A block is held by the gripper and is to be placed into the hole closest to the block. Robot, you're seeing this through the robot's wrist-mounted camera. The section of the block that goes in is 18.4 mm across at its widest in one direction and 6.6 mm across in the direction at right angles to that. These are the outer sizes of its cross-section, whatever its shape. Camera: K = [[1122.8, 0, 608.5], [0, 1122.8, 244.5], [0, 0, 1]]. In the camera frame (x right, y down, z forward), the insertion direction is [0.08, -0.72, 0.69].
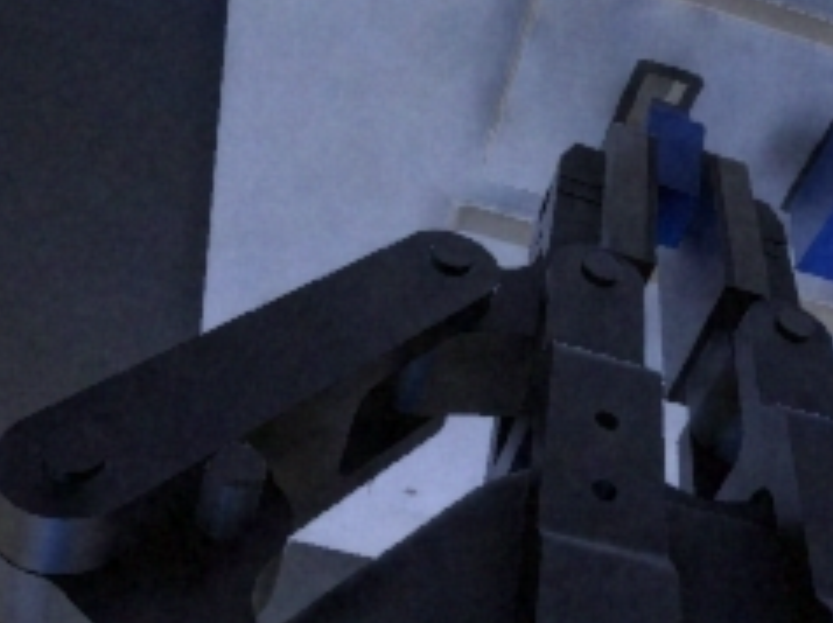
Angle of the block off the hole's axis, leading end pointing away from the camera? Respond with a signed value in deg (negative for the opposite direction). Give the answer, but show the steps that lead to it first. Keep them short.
If it were straight, the block would be seen about 41° from end-on
It's seen about 23° from end-on
Its rear end leans 41 - 23 = 18° closer to the camera, so its leading end points farther from the camera
Answer: 18
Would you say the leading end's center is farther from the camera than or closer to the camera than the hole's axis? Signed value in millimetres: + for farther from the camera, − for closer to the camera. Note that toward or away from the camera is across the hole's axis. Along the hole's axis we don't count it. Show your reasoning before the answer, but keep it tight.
Leading end at (652, 149), hole at (649, 119)
Gap along the axis ≈ 4.6 mm
Pushed straight in, it lands at (653, 132)
Its miss has a component of 12.3 px farther from the camera
Scale that way ≈ 4.38 px/mm
Offset = 12.3 / 4.38 = 2.8 mm
Answer: 2.8
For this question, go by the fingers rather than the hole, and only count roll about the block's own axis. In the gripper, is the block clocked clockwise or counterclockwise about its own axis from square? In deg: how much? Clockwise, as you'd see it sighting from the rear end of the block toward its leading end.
1 degree counterclockwise
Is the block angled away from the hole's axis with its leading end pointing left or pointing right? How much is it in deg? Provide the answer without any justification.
5 degrees left
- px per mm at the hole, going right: 5.7
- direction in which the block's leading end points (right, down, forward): [-0.02, -0.46, 0.89]
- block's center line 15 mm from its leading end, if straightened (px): (647, 209)
